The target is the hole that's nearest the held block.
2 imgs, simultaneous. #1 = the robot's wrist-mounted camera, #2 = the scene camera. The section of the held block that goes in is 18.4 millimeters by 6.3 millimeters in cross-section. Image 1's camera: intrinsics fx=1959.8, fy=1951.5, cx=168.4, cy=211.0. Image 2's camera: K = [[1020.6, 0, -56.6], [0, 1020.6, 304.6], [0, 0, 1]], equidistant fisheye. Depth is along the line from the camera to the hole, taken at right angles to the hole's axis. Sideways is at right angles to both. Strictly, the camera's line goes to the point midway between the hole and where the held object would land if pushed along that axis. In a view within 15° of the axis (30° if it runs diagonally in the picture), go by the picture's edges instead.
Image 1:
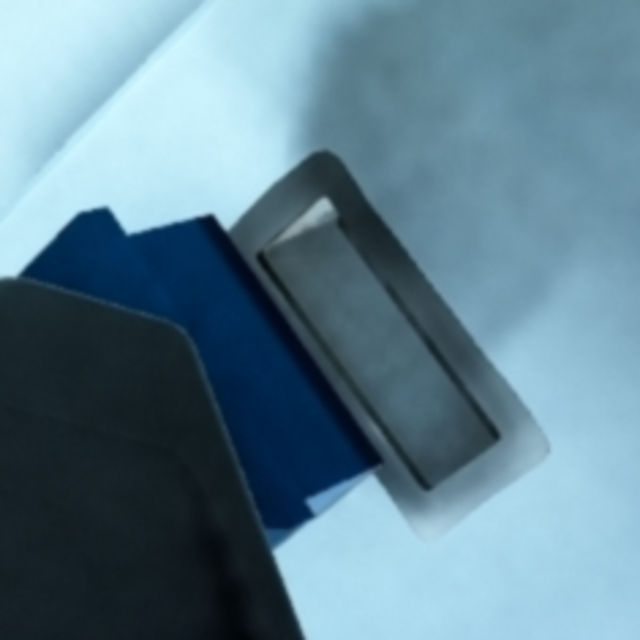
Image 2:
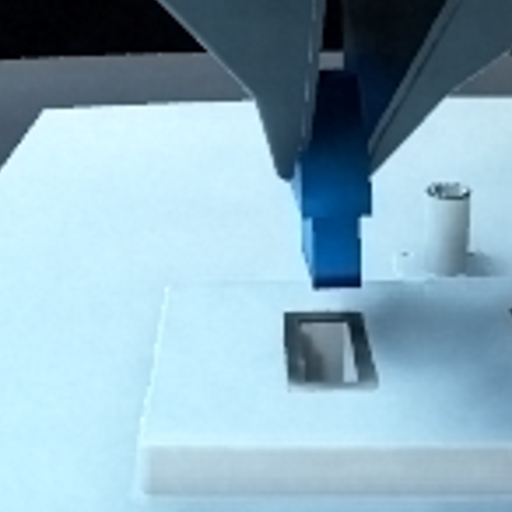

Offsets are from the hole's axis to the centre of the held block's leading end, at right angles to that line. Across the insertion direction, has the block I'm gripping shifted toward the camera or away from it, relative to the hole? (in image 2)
It has shifted away from the camera.
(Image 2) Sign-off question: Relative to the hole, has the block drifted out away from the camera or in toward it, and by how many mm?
Out away from the camera, 2.1 mm
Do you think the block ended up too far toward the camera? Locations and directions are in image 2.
No
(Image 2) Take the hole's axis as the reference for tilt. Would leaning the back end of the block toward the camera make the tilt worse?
No
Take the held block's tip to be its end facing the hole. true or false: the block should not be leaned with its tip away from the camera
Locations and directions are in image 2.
false
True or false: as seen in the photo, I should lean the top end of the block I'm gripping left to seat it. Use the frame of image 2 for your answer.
False
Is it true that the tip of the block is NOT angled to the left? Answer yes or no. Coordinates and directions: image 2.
yes
